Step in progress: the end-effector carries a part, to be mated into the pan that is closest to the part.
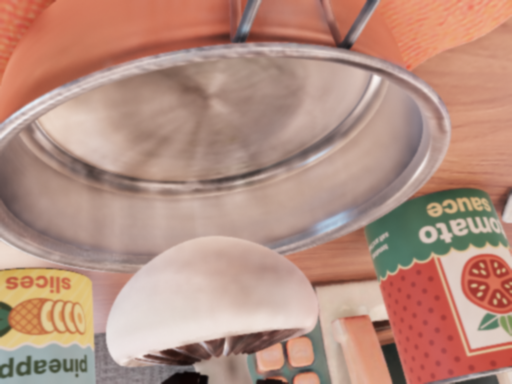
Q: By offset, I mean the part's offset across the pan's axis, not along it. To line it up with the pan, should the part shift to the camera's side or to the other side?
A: the camera's side

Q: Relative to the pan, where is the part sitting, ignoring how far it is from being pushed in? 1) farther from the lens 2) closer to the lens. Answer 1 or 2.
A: 1

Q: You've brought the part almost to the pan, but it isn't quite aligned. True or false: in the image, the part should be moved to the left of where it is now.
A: False

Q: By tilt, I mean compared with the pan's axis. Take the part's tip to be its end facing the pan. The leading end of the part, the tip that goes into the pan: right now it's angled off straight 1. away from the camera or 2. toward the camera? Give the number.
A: 2
